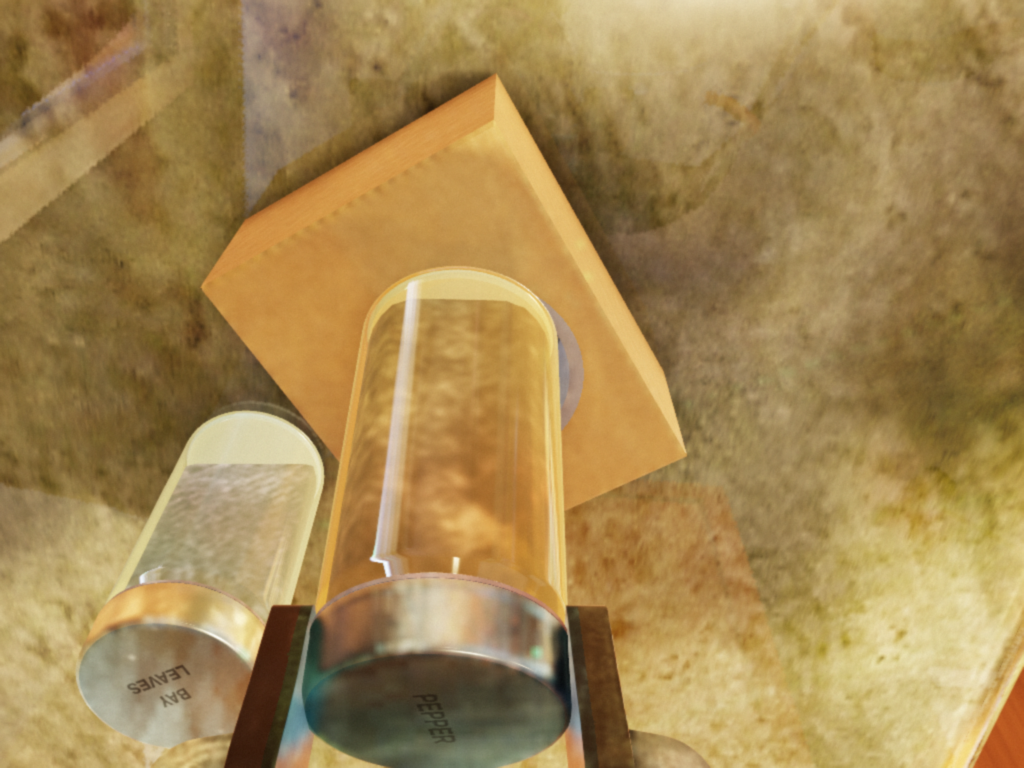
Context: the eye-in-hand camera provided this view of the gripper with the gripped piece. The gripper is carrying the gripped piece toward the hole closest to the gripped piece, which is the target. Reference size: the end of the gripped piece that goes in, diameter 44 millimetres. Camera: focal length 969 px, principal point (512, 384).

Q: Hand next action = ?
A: Tilt the gripped piece's rear end 15° toward the camera, pivoting on its leading end. Shift the gripped piece 4 mm right and 18 mm away from the camera. Then guide it straight in.
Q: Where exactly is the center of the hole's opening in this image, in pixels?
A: (476, 377)
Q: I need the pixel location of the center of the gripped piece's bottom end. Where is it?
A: (460, 335)
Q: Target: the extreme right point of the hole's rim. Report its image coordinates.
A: (568, 384)
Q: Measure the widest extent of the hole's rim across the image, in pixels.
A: 187 px
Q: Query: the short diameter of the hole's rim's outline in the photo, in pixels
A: 161 px
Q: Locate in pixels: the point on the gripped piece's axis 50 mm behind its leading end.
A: (449, 512)
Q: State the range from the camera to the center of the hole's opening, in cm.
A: 24.1 cm
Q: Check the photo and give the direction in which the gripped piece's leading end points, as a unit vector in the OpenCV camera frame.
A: [0.01, -0.71, 0.70]
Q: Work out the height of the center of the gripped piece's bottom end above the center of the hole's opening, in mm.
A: 12 mm
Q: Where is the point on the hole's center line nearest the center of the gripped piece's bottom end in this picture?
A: (474, 403)
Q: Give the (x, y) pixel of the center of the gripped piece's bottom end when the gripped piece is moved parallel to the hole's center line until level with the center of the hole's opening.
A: (463, 312)
